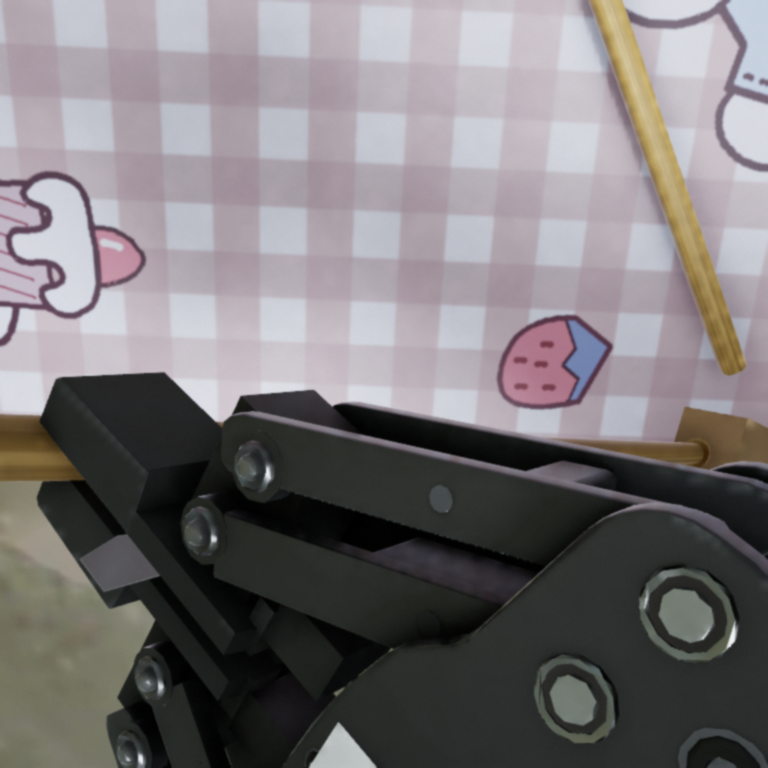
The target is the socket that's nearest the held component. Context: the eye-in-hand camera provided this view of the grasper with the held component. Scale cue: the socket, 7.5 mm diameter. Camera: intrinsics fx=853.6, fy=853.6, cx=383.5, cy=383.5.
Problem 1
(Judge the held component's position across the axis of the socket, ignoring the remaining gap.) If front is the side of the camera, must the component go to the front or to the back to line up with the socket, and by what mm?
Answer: To the back, 1.8 mm.
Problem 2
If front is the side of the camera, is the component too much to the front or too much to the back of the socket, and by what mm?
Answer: Too much to the front, 1.8 mm.
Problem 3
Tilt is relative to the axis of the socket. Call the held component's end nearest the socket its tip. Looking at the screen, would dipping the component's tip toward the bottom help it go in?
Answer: Yes
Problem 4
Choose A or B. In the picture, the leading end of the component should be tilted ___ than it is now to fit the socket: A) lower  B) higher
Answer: A
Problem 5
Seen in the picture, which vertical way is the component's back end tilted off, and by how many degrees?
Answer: Down, 11°
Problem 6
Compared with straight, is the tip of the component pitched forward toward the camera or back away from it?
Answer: The tip is pitched back away from the camera.
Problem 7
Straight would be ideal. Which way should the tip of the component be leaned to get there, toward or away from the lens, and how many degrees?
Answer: Toward the lens, 8°
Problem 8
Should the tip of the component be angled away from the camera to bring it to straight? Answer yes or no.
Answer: no
